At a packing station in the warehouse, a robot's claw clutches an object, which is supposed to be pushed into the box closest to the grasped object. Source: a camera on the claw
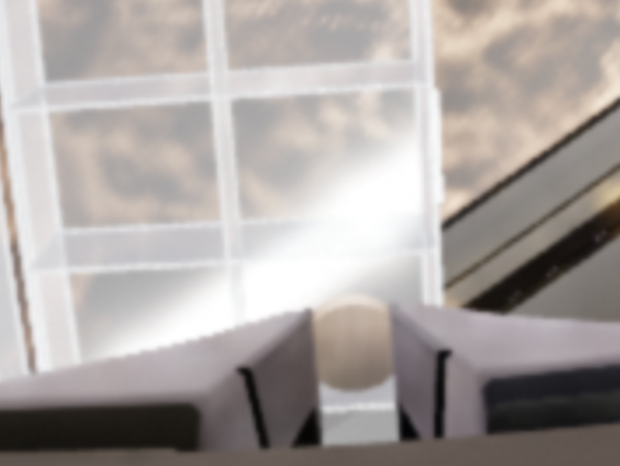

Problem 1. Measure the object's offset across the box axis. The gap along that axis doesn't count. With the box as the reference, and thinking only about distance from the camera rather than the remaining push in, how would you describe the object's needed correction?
Closer to the camera
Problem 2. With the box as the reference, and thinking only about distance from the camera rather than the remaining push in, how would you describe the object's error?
Further from the camera than the target
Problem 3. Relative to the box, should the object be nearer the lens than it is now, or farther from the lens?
Nearer
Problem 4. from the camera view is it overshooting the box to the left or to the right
to the right
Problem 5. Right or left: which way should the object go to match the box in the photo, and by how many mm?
Left, 3.0 mm
